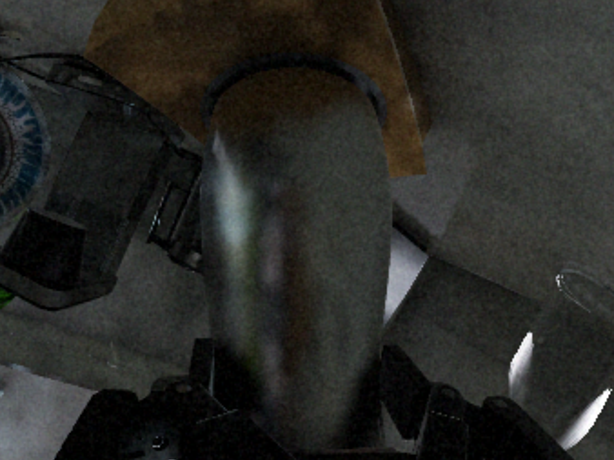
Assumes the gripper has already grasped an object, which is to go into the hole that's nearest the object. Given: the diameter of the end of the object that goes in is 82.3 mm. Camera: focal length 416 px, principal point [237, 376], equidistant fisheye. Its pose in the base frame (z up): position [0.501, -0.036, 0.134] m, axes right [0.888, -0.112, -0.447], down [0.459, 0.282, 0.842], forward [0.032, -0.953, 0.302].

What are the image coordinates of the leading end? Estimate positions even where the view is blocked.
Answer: [294, 116]

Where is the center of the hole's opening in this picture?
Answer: [293, 115]

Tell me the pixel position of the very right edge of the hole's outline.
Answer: [377, 119]

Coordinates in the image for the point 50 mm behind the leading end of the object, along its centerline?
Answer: [296, 204]

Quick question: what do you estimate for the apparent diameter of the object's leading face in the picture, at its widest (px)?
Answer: 157 px

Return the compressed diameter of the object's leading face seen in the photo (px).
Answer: 90 px

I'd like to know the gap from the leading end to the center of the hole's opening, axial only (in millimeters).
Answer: 5.7 mm

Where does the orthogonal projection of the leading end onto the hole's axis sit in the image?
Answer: [294, 124]

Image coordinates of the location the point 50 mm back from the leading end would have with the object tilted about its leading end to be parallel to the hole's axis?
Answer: [296, 203]

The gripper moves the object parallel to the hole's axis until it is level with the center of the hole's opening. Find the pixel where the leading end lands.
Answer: [294, 108]

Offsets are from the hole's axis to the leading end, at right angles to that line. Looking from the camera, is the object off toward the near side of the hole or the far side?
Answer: Near side

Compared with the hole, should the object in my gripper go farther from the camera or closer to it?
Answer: It should go farther from the camera.

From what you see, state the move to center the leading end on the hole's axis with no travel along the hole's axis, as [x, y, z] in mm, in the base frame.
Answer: [0.8, -6.2, 1.9]

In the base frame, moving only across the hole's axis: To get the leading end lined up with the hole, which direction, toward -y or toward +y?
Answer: -y
